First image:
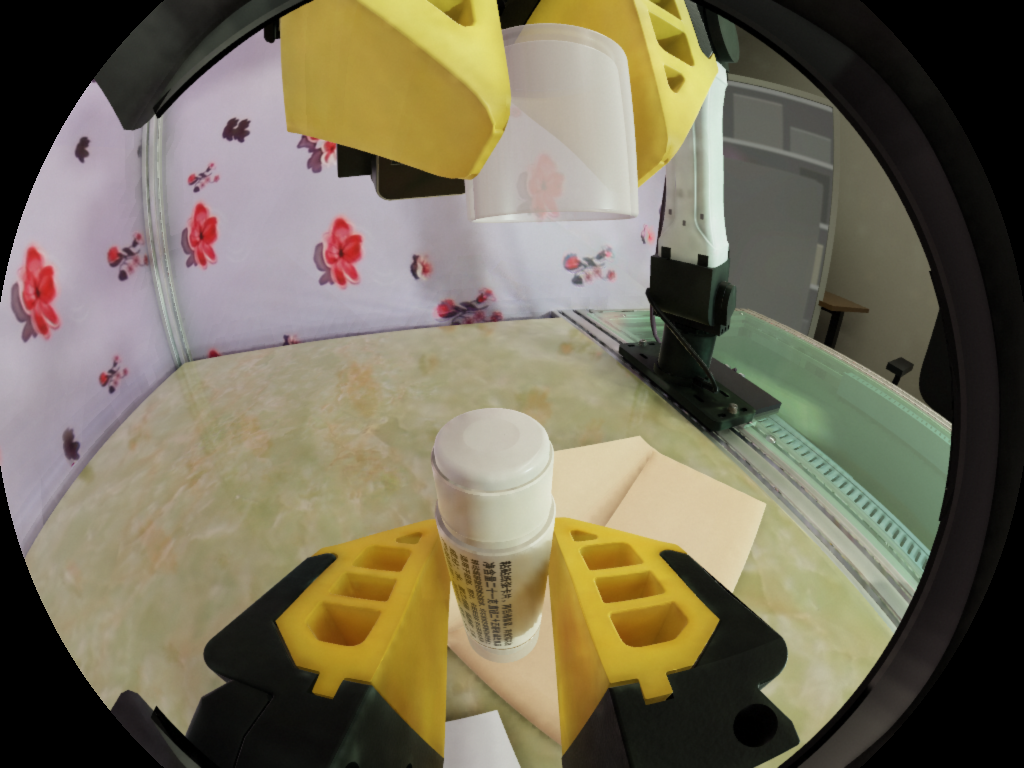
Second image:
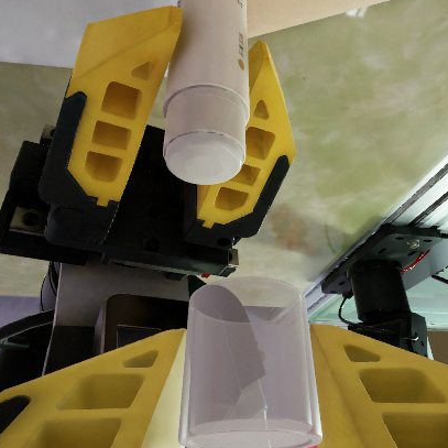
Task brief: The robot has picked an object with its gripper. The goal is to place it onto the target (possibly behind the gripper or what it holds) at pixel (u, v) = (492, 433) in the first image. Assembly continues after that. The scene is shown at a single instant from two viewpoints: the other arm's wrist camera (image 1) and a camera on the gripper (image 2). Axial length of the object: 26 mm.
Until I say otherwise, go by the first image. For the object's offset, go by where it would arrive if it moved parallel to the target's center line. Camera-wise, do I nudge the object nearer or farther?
nearer

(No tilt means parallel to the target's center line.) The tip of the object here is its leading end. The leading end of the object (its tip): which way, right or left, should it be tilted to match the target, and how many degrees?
Left, 4°

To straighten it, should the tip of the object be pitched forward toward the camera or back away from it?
The tip should be pitched back away from the camera.

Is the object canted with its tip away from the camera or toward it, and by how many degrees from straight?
Tip toward the camera, 5°

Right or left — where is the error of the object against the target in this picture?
Right
